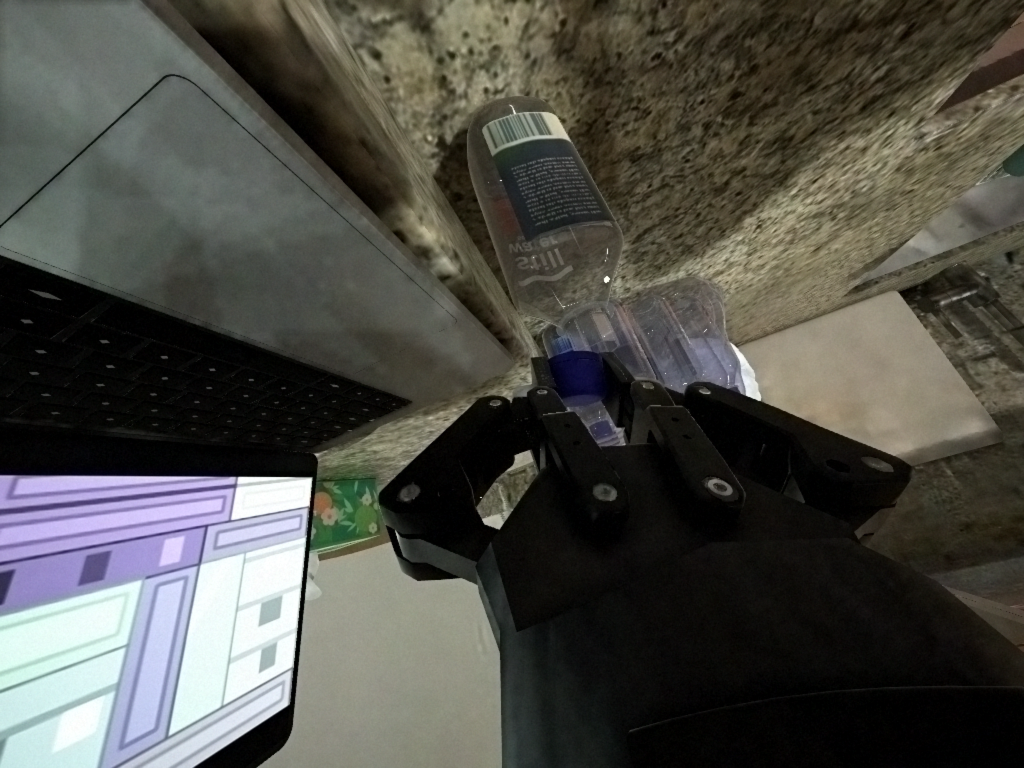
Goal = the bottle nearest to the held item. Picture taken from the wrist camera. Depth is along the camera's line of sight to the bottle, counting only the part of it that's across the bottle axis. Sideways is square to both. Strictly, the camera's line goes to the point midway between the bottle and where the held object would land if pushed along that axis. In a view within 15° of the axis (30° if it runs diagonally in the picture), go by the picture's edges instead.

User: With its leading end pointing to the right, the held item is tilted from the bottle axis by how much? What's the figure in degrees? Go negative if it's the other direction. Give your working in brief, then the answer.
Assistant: Leading end at (572, 362)
20 mm back along its center line: (577, 400)
If it were straight, that would be at (586, 397)
The difference has a component of 9.1 px to the left
At about 2.08 px/mm, that's 9.1 / 2.08 = 4.4 mm
Its tail end leans asin(4.4 / 20) = 13° that way, so its leading end points to the right
Answer: 13
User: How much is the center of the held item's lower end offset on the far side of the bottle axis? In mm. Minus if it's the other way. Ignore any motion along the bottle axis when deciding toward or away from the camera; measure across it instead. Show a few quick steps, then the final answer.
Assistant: Leading end at (572, 362), bottle at (598, 351)
Gap along the axis ≈ 3.2 mm
Pushed straight on, it lands at (570, 357)
Its miss has a component of 5.5 px nearer to the camera
Scale that way ≈ 0.73 px/mm
Offset = 5.5 / 0.73 = 7.5 mm
Answer: -7.5
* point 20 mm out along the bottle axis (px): (613, 385)
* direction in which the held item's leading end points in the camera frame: [-0.06, -0.95, 0.32]
